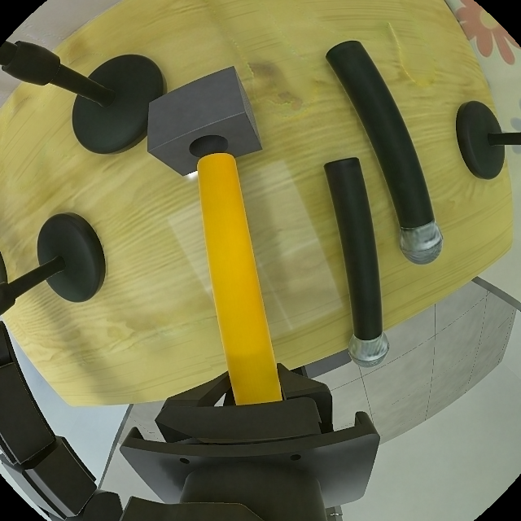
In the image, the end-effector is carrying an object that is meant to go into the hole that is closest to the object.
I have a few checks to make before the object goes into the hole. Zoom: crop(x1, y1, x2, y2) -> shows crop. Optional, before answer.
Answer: crop(50, 60, 320, 330)
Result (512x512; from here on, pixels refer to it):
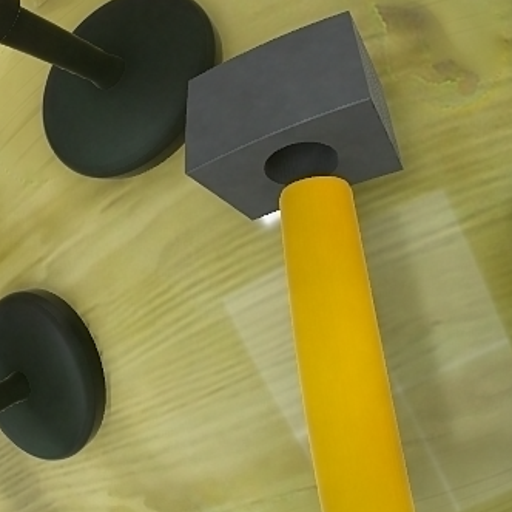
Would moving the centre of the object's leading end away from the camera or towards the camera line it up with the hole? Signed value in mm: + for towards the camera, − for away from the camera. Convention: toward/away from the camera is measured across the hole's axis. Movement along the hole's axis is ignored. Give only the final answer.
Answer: -5.5
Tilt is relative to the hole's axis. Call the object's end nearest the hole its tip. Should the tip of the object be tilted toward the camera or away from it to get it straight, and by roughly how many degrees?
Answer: Away from the camera, 8.6°
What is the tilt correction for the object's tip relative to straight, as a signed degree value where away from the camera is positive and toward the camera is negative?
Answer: +8.6°
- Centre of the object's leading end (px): (314, 188)
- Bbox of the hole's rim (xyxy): [264, 141, 339, 185]
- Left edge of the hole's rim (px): (264, 171)
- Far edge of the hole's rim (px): (304, 184)
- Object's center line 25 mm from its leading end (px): (324, 258)
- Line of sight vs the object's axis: 66.9 deg
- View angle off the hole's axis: 55.0 deg
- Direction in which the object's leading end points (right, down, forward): [-0.17, -0.98, -0.06]
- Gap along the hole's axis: 14.7 mm
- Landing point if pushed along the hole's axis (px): (309, 154)
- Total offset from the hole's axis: 6.4 mm
